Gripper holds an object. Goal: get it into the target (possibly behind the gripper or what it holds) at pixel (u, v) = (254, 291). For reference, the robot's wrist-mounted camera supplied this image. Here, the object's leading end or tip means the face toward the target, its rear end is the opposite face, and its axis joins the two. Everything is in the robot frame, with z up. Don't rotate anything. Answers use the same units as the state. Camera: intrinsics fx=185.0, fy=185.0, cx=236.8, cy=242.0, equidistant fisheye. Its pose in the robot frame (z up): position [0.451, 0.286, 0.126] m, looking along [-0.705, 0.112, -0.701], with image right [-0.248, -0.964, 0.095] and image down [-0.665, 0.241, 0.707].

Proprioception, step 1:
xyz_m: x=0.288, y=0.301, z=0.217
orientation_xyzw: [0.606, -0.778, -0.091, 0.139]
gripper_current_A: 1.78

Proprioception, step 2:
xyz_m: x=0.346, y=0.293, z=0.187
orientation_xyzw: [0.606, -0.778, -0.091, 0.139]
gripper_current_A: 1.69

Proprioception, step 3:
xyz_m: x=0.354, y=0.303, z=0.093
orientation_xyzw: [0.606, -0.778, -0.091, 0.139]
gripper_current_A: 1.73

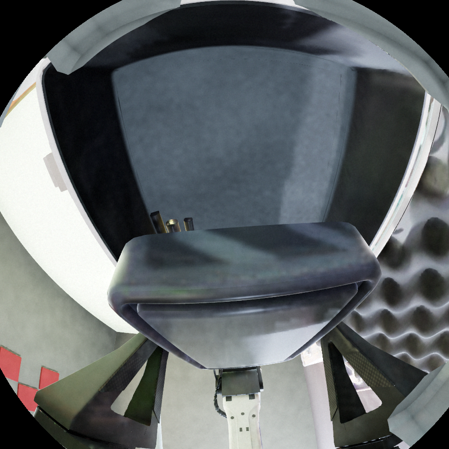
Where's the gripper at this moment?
x=0.354, y=0.303, z=0.093
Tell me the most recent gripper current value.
1.73 A
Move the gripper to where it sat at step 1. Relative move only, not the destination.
x=-0.066, y=-0.002, z=0.124
